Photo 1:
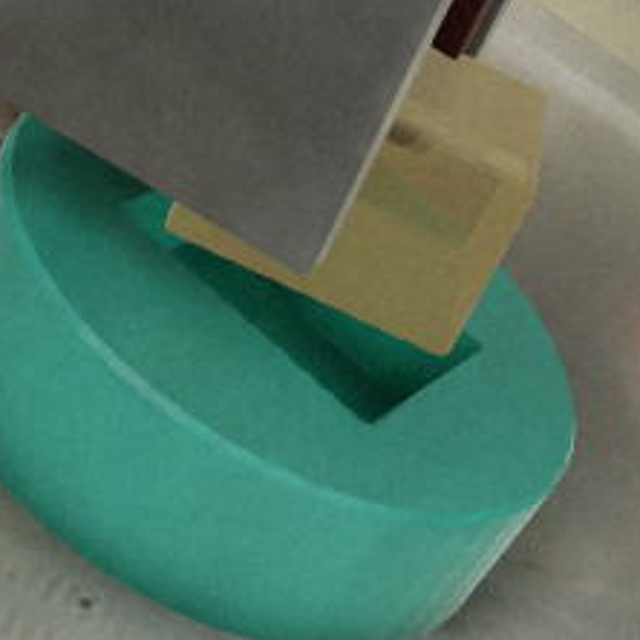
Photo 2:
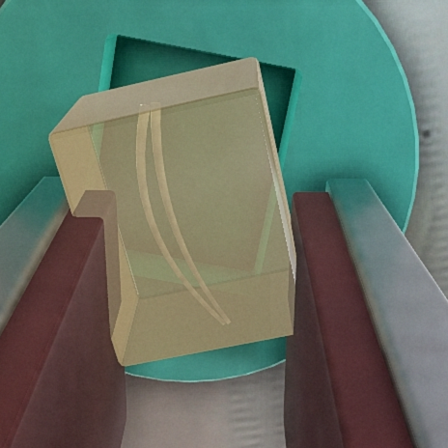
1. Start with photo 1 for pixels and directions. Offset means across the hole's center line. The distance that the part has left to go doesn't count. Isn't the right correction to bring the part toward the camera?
No
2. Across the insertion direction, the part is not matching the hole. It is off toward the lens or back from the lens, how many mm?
Toward the lens, 1 mm.
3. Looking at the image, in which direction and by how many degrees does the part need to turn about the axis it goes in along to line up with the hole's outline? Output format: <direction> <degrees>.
clockwise 23
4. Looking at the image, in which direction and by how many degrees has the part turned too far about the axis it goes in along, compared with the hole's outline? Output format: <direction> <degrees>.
counterclockwise 23
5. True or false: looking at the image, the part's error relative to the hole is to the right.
False
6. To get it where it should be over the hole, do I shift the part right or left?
right
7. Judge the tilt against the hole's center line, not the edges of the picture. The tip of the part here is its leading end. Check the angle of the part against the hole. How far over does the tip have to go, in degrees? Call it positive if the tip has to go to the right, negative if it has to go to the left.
-6°
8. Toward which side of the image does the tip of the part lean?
Right
